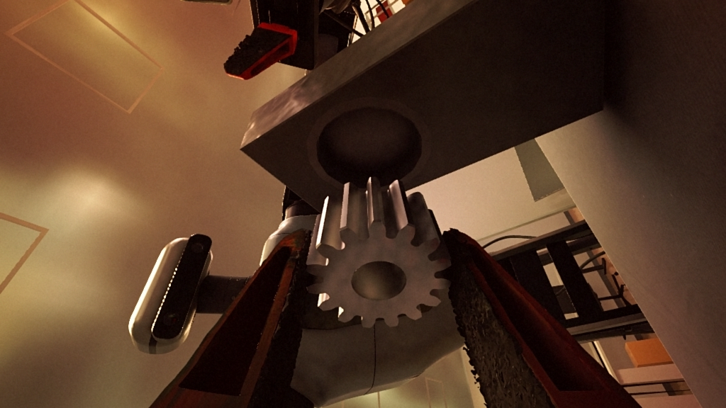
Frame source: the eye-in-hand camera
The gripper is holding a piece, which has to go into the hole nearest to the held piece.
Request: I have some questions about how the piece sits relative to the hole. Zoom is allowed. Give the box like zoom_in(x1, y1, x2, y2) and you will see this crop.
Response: zoom_in(240, 70, 540, 370)
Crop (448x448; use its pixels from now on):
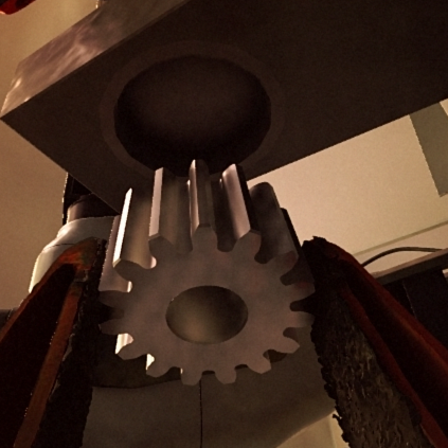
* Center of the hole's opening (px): (192, 124)
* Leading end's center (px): (201, 237)
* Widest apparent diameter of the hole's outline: 158 px
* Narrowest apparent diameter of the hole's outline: 121 px
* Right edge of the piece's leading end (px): (289, 232)
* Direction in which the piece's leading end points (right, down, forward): [-0.01, -0.52, 0.86]
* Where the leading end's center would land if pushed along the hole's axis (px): (194, 126)
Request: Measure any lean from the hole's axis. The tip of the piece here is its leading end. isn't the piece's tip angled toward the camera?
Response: no
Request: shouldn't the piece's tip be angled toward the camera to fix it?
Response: yes
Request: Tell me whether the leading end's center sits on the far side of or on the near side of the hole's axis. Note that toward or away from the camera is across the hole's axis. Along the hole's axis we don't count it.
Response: Far side
